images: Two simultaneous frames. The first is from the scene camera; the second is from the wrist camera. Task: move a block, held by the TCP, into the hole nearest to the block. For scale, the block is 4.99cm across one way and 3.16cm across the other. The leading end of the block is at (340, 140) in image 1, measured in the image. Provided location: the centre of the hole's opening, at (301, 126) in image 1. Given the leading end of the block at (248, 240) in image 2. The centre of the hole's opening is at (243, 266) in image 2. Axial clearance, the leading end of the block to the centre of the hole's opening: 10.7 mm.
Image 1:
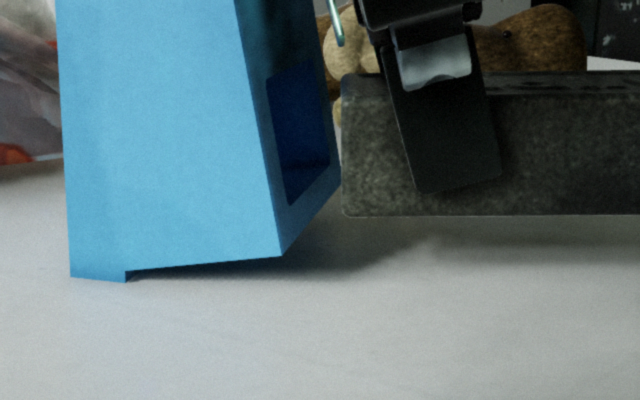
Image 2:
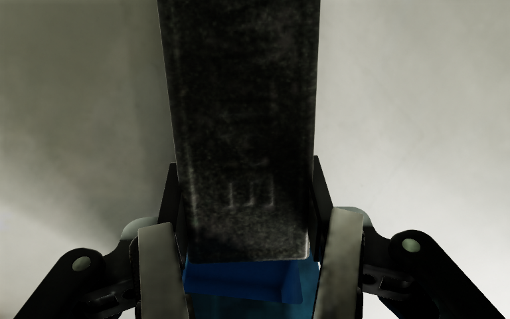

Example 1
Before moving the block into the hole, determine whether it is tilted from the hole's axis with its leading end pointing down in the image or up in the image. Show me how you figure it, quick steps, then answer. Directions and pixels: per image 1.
Leading end at (340, 140)
50 mm back along its center line: (520, 138)
If it were straight, that would be at (523, 116)
The difference has a component of 22.4 px down in the image
At about 3.69 px/mm, that's 22.4 / 3.69 = 6.1 mm
Its back end leans asin(6.1 / 50) = 7° that way, so its leading end points up in the image
=> up

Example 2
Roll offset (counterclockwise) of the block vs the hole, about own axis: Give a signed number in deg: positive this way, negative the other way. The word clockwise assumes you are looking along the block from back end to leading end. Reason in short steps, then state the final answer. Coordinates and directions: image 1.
Across its leading end, its midline runs from (340, 84) to (341, 193)
Matched to the hole, that would run from (340, 84) to (341, 194)
So it's rolled about 1° counterclockwise
=> +1

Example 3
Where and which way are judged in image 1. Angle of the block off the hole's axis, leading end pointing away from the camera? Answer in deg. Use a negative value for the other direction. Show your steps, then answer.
If it were straight, the block would be seen about 77° from end-on
It's seen about 90° from end-on
Its back end leans 90 - 77 = 13° farther from the camera, so its leading end points closer to the camera
=> -13

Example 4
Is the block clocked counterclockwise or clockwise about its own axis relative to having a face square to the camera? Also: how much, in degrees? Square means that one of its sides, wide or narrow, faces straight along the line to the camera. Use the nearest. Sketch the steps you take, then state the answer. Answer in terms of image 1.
Across its leading end, its midline runs from (340, 84) to (341, 193)
Square to the camera, that would run from (340, 84) to (341, 195)
So it's rolled about 12° counterclockwise
=> counterclockwise, 12 deg
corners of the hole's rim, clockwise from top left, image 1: (264, 79), (312, 57), (330, 163), (288, 208)
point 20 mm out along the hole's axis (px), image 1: (370, 117)
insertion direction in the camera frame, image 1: [-0.96, 0.11, 0.26]
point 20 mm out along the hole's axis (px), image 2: (251, 234)
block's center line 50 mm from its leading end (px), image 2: (244, 135)
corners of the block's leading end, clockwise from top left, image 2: (196, 223), (298, 219), (309, 261), (188, 266)
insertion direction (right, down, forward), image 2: [-0.18, 0.83, 0.53]
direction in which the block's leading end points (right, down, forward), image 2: [0.02, 0.92, 0.40]
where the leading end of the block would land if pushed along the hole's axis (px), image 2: (244, 257)
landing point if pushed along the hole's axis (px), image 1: (304, 144)
